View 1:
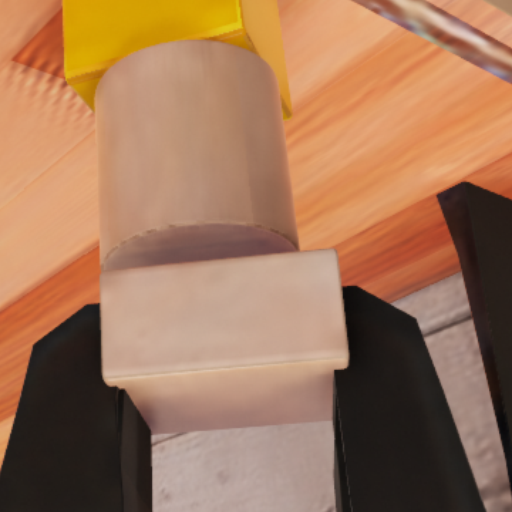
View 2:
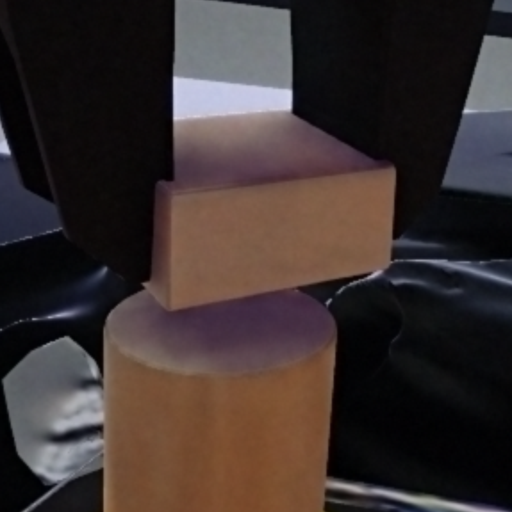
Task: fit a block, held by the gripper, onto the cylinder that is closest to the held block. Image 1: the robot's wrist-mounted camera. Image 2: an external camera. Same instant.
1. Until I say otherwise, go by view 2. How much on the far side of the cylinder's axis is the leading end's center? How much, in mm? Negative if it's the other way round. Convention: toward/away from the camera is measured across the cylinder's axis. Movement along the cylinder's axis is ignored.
+6.2
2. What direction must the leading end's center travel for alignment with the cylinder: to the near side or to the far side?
Near side
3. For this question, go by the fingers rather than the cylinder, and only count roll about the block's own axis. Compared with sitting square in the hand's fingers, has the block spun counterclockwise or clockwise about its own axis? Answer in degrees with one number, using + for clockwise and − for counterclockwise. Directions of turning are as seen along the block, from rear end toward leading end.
-1
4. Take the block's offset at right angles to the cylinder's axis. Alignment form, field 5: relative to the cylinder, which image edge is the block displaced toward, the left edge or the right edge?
Right edge
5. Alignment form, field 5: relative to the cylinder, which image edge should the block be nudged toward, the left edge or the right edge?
Left edge
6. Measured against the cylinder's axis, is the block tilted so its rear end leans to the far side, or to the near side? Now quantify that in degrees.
Near side, 1°
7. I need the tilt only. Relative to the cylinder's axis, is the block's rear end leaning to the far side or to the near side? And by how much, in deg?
Near side, 1°
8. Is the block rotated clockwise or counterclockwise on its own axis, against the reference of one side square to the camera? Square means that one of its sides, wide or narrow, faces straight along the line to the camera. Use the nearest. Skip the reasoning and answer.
Counterclockwise
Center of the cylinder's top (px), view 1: [200, 267]
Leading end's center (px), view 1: [227, 298]
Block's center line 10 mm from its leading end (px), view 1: [232, 368]
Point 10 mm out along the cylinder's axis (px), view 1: [206, 332]
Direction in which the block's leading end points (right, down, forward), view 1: [-0.05, -0.91, 0.42]
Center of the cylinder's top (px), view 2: [223, 320]
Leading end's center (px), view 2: [236, 249]
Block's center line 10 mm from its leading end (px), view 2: [237, 177]
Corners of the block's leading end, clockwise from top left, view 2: [86, 228], [287, 200], [392, 272], [168, 316]
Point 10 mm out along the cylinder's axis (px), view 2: [226, 247]
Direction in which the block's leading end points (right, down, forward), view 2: [-0.08, 0.94, 0.32]
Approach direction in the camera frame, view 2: [-0.10, 0.95, 0.30]
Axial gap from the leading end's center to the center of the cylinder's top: 7.3 mm
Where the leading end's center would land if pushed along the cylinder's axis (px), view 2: [234, 300]
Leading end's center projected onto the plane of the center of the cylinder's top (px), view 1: [222, 250]
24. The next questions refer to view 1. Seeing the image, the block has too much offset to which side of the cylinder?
The right
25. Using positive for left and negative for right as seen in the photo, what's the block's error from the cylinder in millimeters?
-3.4 mm
